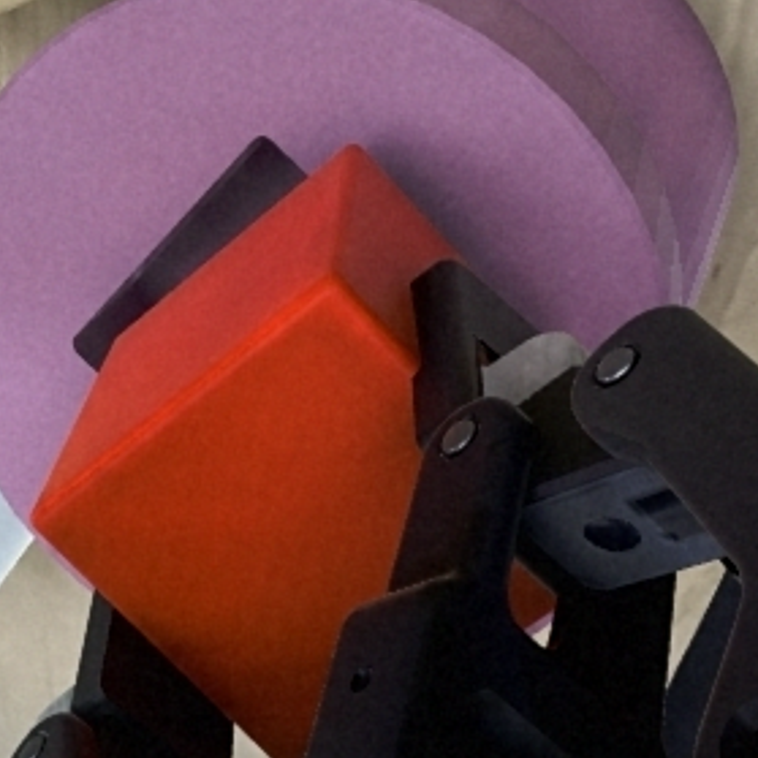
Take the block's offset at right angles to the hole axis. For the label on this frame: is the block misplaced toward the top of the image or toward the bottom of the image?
Top
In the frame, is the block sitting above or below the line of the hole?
Above
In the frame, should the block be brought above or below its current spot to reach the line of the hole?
Below
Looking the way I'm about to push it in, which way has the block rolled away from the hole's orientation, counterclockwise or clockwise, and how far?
Clockwise, 7°.
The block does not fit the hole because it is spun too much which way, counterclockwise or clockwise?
clockwise
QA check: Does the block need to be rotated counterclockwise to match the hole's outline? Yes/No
Yes
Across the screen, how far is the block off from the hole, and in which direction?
12.5 mm to the right
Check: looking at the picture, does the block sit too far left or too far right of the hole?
Too far right
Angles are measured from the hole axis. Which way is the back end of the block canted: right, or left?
It's canted right.
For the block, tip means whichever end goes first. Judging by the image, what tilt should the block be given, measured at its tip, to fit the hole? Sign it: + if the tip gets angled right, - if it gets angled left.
11°
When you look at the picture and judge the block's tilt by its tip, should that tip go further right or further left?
The tip should go further right.
